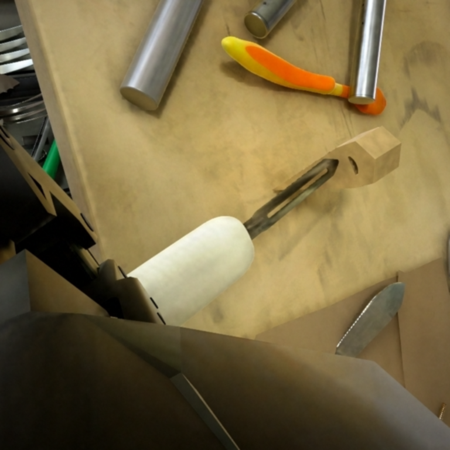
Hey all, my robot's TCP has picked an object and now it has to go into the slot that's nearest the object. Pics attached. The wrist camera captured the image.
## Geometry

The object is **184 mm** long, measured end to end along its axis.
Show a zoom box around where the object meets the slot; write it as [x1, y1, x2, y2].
[280, 110, 380, 210]
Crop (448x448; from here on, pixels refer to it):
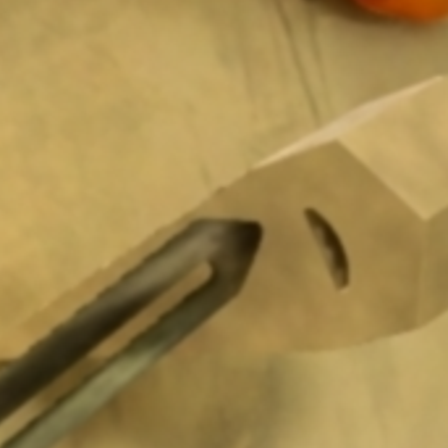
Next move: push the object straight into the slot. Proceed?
Not yet. Tilt the object's rear end 5 deg toward the top of the picture and 5 deg to the near side, pivoting on its leading end. Move the object 6.2 mm toward the bottom of the picture and 1.1 mm to the near side. Then push it straight in.
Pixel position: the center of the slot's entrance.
[331, 248]
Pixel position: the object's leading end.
[260, 227]
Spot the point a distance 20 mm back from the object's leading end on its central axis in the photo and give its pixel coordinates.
[147, 310]
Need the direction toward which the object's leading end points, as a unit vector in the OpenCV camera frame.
[0.73, -0.52, 0.45]
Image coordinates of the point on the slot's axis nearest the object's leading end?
[295, 270]
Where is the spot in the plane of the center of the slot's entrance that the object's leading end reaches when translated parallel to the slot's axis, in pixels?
[296, 205]
